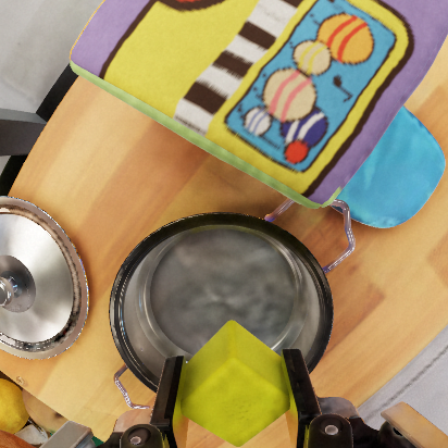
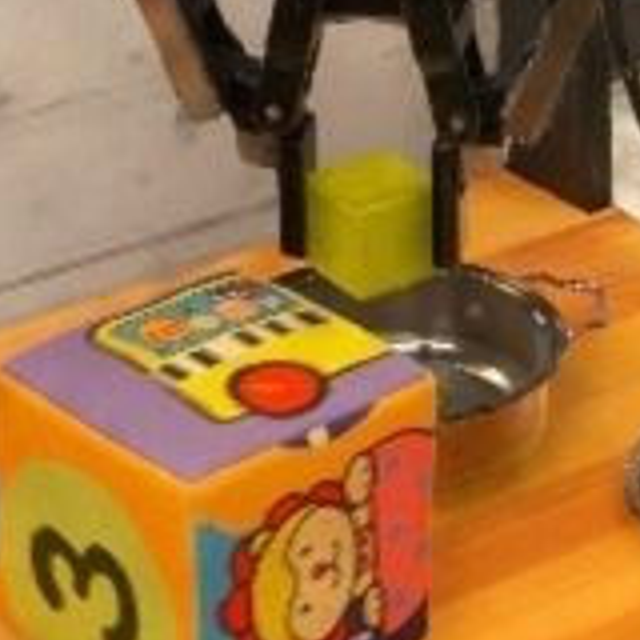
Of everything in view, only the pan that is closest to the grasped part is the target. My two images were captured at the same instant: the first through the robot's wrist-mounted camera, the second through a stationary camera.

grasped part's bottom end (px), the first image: [234, 361]
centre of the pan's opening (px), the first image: [220, 328]
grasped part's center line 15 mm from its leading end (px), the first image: [235, 384]
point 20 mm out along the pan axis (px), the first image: [220, 353]
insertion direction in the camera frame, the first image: [0.01, -0.38, 0.93]
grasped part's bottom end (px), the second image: [374, 270]
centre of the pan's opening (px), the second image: [389, 335]
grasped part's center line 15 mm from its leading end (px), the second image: [372, 223]
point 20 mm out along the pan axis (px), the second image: [387, 272]
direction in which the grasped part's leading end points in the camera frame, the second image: [0.03, 0.91, 0.42]
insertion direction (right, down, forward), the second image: [0.03, 0.91, 0.40]
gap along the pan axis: 17.0 mm
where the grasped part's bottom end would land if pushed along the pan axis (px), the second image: [375, 323]
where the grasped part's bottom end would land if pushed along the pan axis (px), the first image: [233, 340]
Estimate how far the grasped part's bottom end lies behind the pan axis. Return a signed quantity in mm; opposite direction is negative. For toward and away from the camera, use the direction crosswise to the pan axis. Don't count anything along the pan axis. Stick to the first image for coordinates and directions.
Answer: 6.1
